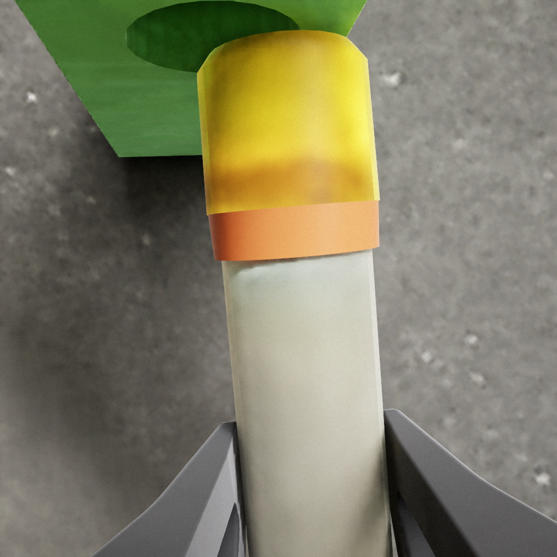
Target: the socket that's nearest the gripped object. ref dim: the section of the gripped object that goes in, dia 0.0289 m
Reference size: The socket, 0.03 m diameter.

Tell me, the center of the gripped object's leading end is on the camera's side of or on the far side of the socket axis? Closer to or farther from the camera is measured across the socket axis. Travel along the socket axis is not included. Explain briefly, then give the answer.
Leading end at (280, 53), socket at (214, 41)
Gap along the axis ≈ 4.1 mm
Pushed straight in, it lands at (279, 28)
Its miss has a component of 10.9 px towards the camera
Scale that way ≈ 2.46 px/mm
Offset = 10.9 / 2.46 = 4.4 mm
Answer: Camera's side
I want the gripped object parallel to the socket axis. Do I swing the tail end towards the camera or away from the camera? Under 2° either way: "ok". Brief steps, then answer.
If it were straight, the gripped object would be seen about 69° from end-on
It's seen about 75° from end-on
Its tail end leans 75 - 69 = 6° away from the camera, so its leading end points towards the camera
Answer: Towards
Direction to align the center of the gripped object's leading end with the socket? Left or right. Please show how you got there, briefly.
Leading end at (280, 53), socket at (214, 41)
Gap along the axis ≈ 4.1 mm
Pushed straight in, it lands at (279, 28)
Its miss has a component of 64.8 px right
Scale that way ≈ 5.93 px/mm
Offset = 64.8 / 5.93 = 10.9 mm
Answer: Left
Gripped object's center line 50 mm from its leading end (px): (304, 350)
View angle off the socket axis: 68°
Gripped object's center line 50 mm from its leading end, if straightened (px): (296, 355)
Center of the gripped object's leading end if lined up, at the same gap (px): (216, 65)
